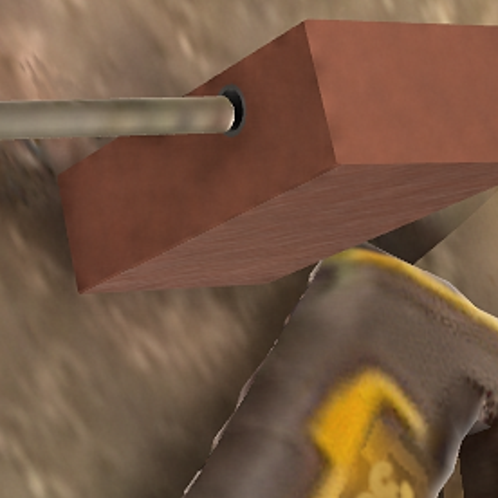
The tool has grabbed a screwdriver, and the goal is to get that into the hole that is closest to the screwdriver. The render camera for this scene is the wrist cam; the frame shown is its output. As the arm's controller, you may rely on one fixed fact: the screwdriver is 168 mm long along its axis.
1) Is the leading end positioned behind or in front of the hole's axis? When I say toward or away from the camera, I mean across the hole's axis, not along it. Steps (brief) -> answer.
Leading end at (227, 114), hole at (230, 110)
Gap along the axis ≈ 5.3 mm
Pushed straight in, it lands at (254, 114)
Its miss has a component of 24.5 px toward the viewer
Scale that way ≈ 3.99 px/mm
Offset = 24.5 / 3.99 = 6.1 mm
Answer: in front
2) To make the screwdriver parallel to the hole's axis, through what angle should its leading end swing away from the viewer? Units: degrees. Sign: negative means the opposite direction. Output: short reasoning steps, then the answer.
If it were straight, the screwdriver would be seen about 53° from end-on
It's seen about 57° from end-on
Its tail end leans 57 - 53 = 4° away from the viewer, so its leading end points toward the viewer
Answer: 4
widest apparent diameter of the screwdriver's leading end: 36 px
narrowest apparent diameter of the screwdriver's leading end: 20 px
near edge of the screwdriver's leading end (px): (237, 114)
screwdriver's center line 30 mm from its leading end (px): (52, 114)
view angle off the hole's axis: 53°
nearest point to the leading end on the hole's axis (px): (203, 110)
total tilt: 4°
